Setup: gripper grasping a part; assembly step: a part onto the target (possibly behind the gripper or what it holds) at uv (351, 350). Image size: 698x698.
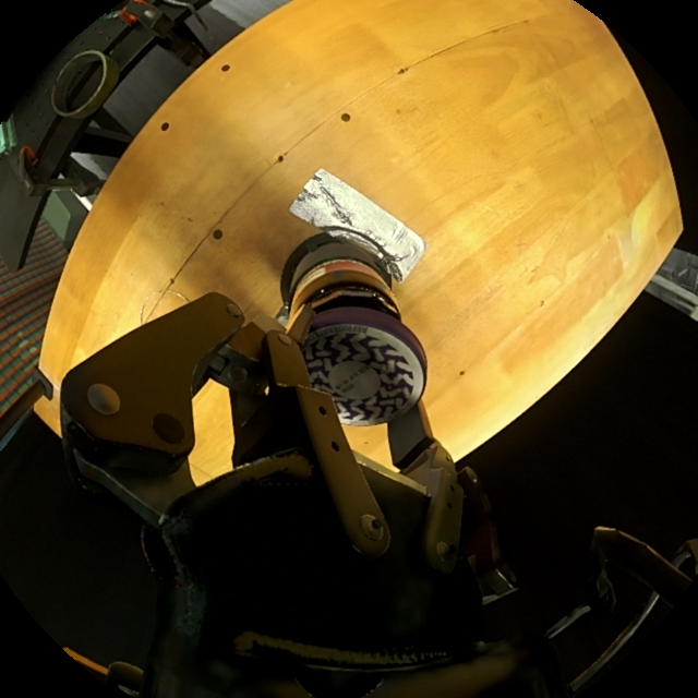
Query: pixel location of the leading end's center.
(356, 368)
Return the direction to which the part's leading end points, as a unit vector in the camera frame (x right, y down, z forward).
[0.14, -0.60, 0.79]
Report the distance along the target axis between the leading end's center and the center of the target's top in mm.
15 mm
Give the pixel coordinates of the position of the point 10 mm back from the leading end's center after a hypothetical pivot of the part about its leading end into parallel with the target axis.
(358, 380)
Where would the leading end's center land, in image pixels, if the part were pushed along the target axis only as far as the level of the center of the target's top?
(353, 354)
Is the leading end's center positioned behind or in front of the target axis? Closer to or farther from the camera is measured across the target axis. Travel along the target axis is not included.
Behind
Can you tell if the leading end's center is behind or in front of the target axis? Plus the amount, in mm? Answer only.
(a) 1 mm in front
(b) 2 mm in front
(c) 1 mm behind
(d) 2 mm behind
d
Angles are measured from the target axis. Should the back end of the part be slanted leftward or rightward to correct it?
It should be slanted rightward.
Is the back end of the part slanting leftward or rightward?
It slants leftward.
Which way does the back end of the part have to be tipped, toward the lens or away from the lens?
Toward the lens
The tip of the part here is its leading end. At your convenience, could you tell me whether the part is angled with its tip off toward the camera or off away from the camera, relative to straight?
Toward
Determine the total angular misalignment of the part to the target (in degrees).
17
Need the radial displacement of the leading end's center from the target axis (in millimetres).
3
